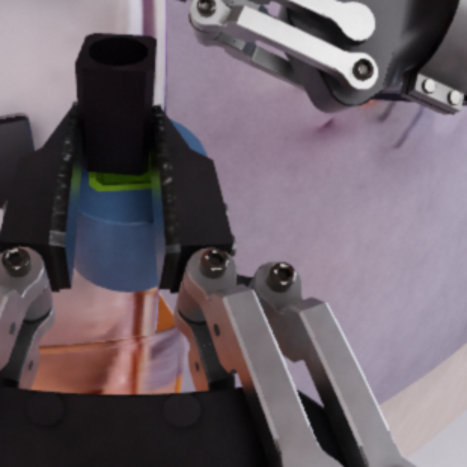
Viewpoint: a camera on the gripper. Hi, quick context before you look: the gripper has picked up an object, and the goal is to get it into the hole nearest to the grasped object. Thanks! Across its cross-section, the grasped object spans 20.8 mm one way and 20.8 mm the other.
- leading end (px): [117, 155]
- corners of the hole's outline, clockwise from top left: [95, 138], [158, 135], [167, 181], [96, 186]
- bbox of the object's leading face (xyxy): [82, 134, 149, 179]
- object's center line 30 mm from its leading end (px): [118, 77]
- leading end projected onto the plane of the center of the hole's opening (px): [117, 158]
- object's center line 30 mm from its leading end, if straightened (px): [115, 79]
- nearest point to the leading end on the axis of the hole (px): [129, 156]
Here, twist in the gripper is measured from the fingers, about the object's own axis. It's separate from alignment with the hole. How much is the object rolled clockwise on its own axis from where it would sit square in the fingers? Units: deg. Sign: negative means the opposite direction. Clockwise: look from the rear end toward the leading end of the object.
6.4
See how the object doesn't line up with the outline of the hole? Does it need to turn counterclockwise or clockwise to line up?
counterclockwise
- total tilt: 1.7 degrees
